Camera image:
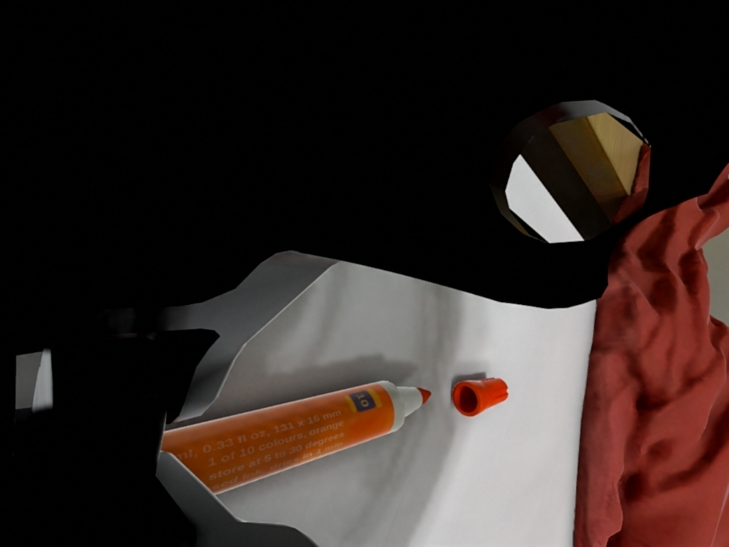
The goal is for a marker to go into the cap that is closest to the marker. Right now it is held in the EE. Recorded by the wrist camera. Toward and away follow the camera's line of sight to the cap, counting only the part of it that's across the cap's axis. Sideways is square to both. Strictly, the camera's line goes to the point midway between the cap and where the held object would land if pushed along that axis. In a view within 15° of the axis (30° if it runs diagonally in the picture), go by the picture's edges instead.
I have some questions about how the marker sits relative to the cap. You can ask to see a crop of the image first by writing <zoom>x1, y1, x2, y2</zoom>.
<zoom>370, 330, 510, 470</zoom>
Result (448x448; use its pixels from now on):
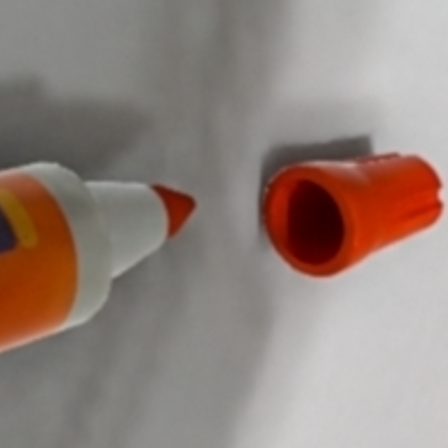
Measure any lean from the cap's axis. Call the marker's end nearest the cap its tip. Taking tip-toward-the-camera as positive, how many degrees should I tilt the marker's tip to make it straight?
-2.6 degrees
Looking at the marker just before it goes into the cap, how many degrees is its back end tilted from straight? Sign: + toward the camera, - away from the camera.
-2.6°
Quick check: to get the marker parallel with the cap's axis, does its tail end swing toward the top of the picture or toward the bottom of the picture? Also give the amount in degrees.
up, 1.0°
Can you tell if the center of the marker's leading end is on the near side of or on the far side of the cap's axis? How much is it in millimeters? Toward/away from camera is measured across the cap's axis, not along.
near side, 5 mm
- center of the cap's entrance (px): (307,221)
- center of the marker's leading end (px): (193,202)
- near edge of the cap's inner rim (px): (340,212)
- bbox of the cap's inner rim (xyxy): [272, 179, 344, 264]
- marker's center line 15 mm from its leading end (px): (103,228)
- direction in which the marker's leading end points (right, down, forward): [0.77, 0.02, 0.64]
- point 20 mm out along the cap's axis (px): (215,249)
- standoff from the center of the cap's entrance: 28 mm
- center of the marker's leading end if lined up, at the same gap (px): (175,262)
